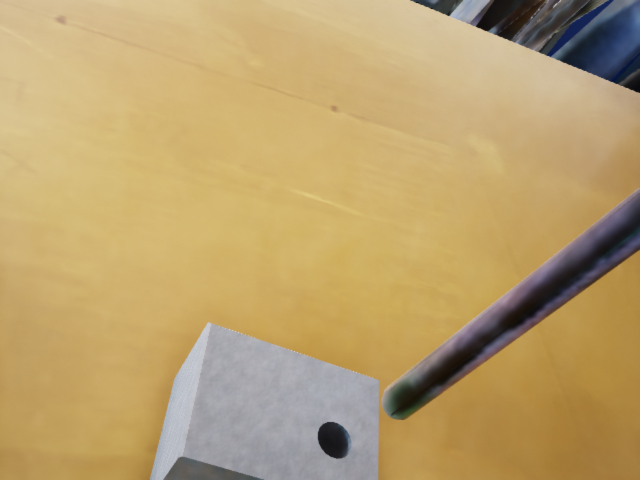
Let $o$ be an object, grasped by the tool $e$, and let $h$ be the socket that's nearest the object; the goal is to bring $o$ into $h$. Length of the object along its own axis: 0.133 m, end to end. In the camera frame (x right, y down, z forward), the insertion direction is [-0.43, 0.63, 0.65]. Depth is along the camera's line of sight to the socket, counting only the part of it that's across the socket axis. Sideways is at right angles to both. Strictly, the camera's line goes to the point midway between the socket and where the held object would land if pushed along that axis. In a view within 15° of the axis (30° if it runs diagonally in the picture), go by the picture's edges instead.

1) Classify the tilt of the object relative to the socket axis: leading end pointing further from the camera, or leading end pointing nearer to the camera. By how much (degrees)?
4° nearer
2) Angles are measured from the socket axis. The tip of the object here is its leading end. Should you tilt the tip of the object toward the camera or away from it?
away
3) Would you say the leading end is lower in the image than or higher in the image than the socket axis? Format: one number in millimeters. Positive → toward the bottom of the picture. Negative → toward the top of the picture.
4
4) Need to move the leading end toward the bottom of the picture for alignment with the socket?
No
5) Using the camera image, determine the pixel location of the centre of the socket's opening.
(334,439)
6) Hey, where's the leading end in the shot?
(392,406)
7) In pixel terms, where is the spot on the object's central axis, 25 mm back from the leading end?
(457,357)
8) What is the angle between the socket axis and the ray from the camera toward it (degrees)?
39
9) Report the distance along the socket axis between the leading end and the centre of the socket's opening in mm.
27 mm
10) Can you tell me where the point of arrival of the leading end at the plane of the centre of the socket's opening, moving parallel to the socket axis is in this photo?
(343,454)
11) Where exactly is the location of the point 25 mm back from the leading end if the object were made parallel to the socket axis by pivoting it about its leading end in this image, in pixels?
(446,353)
